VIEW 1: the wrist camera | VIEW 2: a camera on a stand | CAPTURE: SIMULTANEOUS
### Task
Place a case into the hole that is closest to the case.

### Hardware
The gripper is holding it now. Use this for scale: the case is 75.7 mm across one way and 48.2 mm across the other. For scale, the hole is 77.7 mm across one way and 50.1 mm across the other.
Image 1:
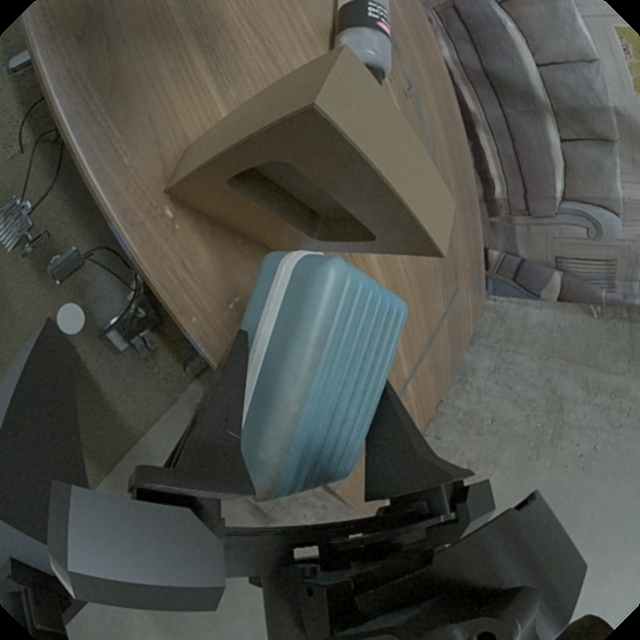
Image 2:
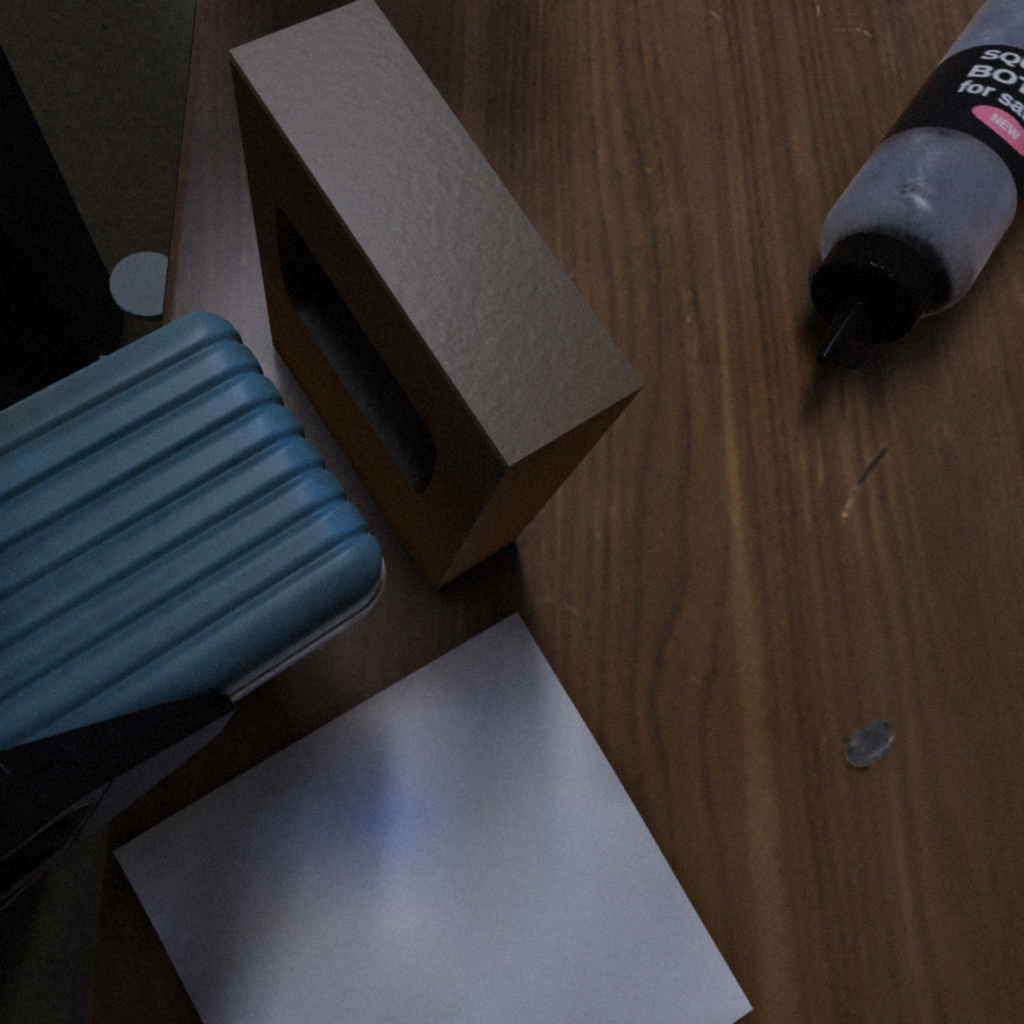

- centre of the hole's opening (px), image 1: (303, 209)
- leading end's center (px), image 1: (345, 273)
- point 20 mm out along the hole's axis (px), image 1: (291, 244)
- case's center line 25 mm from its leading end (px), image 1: (330, 320)
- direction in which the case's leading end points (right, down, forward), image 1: [0.31, -0.95, 0.03]
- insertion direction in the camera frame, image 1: [0.29, -0.95, 0.07]
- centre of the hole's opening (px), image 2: (353, 360)
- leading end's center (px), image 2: (315, 455)
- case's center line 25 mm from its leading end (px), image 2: (221, 511)
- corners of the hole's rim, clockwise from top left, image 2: (271, 191), (442, 448), (422, 504), (282, 291)
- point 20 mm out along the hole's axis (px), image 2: (286, 395)
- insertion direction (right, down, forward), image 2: [0.81, -0.50, 0.30]
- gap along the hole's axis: 25.2 mm
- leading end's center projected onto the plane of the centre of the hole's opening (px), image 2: (405, 405)
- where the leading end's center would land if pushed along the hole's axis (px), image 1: (358, 229)
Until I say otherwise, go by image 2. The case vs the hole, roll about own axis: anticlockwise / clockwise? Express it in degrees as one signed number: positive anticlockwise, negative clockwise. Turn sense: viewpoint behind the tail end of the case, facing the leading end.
-1
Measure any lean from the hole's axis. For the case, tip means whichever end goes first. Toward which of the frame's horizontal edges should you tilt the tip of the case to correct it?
Toward the bottom edge
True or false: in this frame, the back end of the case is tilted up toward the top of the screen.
False
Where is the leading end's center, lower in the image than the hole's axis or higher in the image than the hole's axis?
lower
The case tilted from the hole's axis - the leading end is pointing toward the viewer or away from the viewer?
toward
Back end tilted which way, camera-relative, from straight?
Away from the camera.
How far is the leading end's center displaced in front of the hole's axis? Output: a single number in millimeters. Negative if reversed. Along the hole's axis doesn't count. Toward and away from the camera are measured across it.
25.6
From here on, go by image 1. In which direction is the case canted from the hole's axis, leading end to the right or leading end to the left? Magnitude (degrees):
1° right
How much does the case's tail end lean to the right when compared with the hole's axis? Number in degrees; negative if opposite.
-1
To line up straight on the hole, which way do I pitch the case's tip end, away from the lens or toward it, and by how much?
Away from the lens, 3°
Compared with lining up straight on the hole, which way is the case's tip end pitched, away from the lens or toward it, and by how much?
Toward the lens, 3°
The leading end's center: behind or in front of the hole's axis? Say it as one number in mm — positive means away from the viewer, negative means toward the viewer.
2.3
